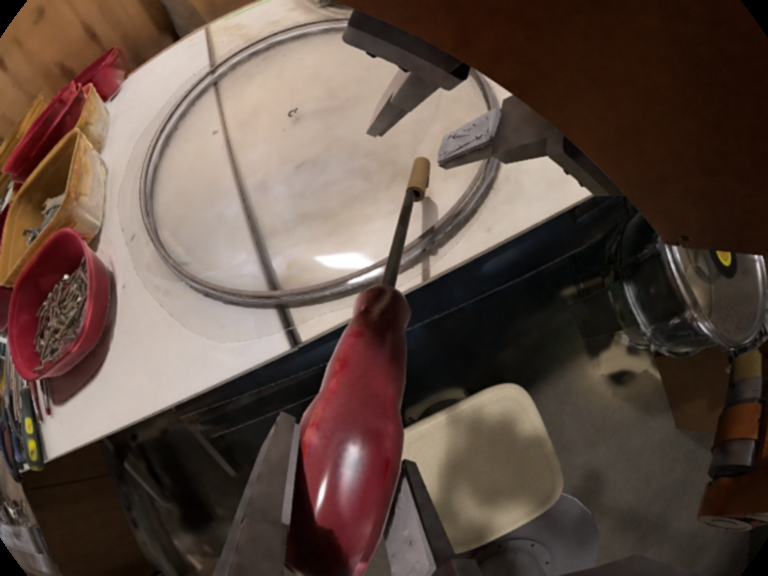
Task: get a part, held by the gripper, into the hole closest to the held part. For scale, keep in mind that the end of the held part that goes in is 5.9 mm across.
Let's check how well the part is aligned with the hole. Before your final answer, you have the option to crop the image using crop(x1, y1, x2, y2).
crop(380, 150, 480, 250)
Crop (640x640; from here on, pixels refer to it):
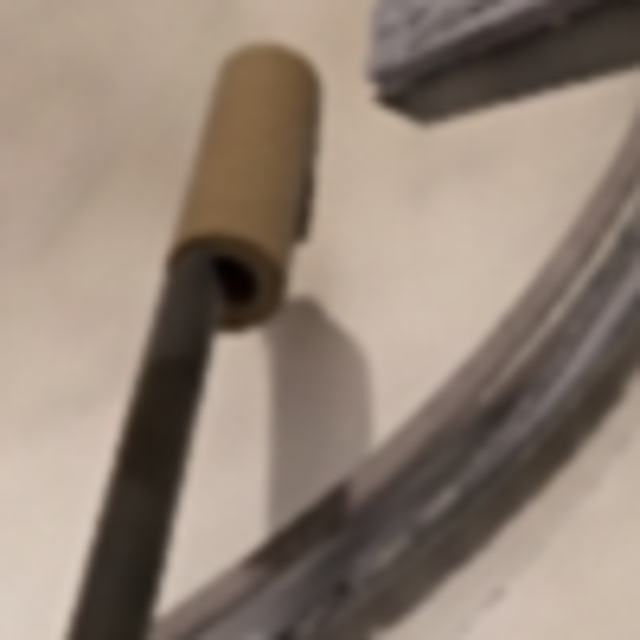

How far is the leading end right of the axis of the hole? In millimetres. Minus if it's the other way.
-2.8

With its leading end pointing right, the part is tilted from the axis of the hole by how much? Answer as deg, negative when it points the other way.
0

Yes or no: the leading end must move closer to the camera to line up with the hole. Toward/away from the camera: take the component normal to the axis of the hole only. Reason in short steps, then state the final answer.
Leading end at (201, 252), hole at (224, 283)
Gap along the axis ≈ 1.0 mm
Pushed straight in, it lands at (203, 247)
Its miss has a component of 30.8 px closer to the camera
Scale that way ≈ 8.25 px/mm
Offset = 30.8 / 8.25 = 3.7 mm
=> No

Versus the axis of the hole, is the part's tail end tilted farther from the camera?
No
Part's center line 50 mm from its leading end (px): (130, 544)
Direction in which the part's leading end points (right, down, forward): [0.18, -0.70, 0.69]
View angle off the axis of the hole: 35°
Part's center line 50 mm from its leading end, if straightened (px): (113, 604)
